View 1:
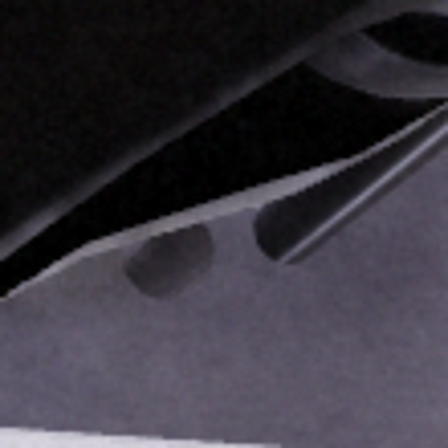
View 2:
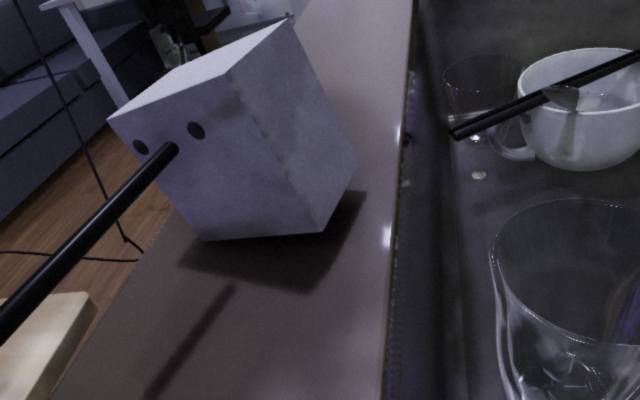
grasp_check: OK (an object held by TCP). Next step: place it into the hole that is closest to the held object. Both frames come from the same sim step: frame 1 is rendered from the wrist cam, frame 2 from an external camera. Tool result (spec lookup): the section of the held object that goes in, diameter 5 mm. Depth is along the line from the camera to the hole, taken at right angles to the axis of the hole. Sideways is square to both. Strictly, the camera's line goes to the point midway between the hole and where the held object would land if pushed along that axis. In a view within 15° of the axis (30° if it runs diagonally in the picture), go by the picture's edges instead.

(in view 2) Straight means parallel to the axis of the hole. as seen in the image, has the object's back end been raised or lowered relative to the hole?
it's been lowered.

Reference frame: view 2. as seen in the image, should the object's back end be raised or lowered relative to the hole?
it should be raised.

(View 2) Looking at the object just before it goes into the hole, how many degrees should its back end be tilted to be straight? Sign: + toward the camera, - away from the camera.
+5°

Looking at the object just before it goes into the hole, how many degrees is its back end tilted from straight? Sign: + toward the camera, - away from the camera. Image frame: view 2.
-5°

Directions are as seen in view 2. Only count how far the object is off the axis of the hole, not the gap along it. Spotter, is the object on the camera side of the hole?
No
